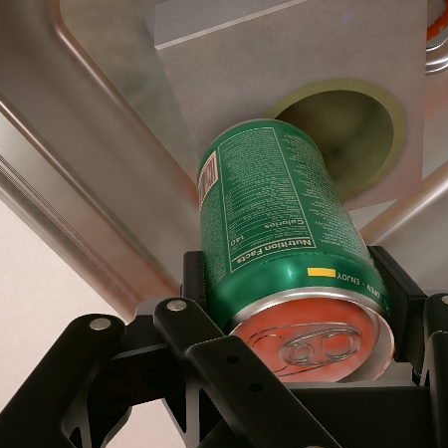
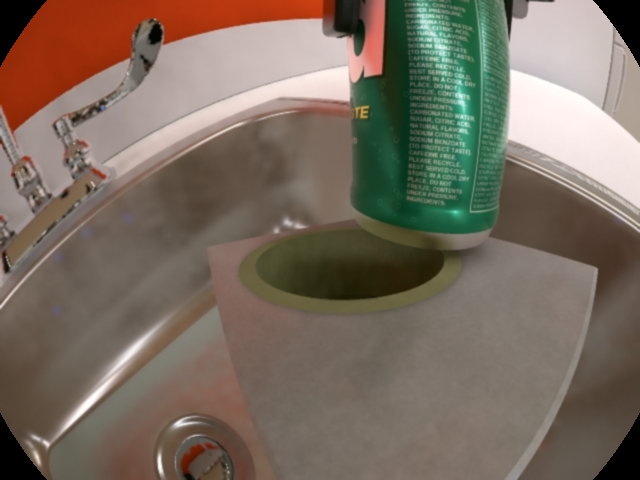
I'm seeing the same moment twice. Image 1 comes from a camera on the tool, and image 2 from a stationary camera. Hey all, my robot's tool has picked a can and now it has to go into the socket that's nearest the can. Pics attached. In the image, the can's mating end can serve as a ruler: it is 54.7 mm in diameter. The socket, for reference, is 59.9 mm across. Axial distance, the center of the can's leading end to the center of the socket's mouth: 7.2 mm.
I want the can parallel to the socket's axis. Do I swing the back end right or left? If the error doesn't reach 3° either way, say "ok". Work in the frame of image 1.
ok

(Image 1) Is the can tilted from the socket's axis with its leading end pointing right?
no

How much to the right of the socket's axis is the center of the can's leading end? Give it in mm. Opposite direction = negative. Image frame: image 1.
-30

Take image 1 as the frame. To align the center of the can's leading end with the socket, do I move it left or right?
right

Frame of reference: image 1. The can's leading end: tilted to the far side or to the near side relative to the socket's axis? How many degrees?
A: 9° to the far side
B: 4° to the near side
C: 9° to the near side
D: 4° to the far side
A

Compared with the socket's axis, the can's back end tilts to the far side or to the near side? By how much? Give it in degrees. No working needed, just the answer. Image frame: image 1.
9° to the near side
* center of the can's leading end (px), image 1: (258, 172)
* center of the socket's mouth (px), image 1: (324, 150)
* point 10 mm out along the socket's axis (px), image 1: (329, 164)
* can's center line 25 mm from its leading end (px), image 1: (266, 203)
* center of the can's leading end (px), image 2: (422, 219)
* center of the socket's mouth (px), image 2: (349, 252)
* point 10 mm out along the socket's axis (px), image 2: (348, 222)
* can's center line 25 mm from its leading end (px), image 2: (428, 151)
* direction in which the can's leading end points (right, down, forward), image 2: [0.02, 0.90, 0.43]
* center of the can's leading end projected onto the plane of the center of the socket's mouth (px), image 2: (421, 237)
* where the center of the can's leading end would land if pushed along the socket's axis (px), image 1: (256, 161)

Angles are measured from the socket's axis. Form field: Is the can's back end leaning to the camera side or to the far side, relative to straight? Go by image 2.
The back end leans 8° to the camera side.
